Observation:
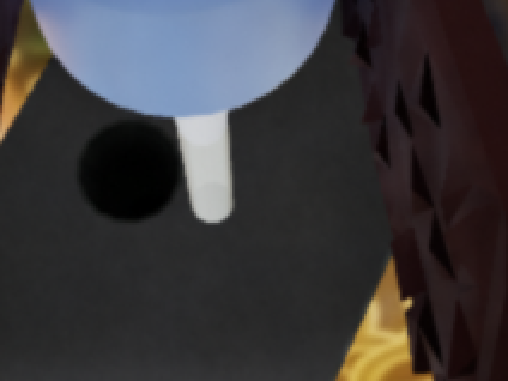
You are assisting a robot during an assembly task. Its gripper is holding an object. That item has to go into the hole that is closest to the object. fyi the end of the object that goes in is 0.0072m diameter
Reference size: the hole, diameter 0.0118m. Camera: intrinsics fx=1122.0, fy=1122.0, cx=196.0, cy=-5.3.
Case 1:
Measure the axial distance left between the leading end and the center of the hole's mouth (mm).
3.7 mm

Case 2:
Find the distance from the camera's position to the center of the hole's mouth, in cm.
13.5 cm

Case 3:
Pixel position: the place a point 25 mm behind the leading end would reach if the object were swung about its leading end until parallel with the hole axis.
[204, 139]

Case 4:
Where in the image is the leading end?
[212, 202]

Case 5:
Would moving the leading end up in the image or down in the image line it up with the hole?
up

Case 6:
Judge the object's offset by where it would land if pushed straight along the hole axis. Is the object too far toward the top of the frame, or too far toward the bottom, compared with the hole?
Too far toward the bottom

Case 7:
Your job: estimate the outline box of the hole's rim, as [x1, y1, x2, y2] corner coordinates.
[80, 123, 178, 219]

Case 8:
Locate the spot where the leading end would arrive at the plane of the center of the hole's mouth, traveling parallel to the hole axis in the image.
[213, 209]

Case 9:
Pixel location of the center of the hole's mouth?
[129, 170]

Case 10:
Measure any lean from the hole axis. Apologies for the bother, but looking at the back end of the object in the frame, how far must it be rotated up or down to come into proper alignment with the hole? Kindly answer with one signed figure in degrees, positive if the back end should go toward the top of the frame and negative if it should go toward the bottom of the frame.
-2°

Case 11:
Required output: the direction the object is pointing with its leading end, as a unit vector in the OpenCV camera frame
[0.05, 0.43, 0.90]

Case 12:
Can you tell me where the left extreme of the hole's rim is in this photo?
[79, 170]
